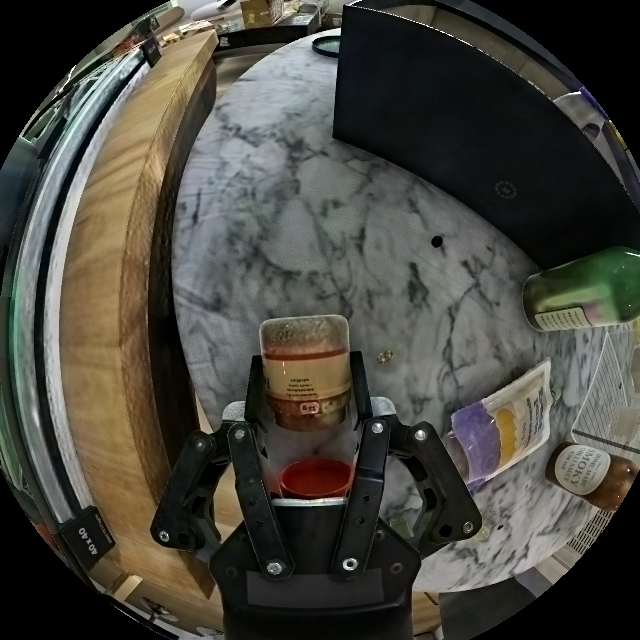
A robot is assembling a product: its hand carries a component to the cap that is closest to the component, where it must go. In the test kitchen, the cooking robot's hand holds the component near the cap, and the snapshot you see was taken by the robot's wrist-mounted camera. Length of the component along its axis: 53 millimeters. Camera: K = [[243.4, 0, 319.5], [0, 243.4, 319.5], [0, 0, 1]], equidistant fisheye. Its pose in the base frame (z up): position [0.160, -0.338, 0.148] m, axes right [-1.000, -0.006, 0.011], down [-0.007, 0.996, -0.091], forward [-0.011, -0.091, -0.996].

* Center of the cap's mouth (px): [316, 474]
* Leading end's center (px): [310, 415]
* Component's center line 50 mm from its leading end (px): [303, 323]
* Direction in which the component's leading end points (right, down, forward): [0.06, 1.00, 0.03]
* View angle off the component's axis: 66.2°
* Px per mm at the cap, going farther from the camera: 0.9
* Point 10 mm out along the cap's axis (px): [315, 460]
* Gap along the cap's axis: 36.3 mm
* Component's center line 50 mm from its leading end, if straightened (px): [303, 323]
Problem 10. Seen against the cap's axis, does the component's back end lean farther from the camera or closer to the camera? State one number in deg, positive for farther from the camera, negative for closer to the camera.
-6.5
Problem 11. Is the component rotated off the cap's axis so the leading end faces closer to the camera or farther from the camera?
Farther
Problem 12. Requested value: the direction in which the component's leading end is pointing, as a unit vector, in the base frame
[-0.07, 0.99, -0.12]
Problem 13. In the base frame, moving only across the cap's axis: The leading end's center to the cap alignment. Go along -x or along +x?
-x
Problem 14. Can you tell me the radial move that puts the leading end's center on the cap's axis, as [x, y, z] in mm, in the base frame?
[-0.8, 0.0, 3.4]
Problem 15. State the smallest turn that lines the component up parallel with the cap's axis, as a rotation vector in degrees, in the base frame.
[6, 0, 0]
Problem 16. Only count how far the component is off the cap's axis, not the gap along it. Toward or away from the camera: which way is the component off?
Away from the camera
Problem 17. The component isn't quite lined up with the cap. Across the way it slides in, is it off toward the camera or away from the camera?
away
